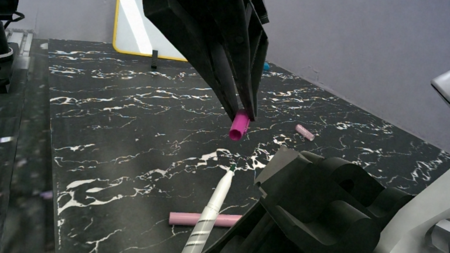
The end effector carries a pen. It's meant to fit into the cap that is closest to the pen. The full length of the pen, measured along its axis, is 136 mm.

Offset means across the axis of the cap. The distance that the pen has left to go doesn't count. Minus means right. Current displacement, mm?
-6.6 mm

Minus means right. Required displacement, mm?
6.6 mm

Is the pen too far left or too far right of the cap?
right

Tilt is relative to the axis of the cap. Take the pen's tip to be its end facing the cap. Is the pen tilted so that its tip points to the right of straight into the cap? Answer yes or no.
yes

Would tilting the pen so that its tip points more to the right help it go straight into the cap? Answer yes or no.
no

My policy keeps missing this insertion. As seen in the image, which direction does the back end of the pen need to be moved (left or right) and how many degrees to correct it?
Right, 7 degrees

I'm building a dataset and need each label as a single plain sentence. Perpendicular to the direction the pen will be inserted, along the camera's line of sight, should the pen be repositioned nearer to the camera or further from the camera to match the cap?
It should be repositioned nearer to the camera.

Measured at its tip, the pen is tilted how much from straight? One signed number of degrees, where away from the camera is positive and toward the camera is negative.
-28°

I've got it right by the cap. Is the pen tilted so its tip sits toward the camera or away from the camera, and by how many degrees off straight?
Tip toward the camera, 28°

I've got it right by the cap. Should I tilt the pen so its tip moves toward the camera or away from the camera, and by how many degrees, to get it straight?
Tip away from the camera, 28°
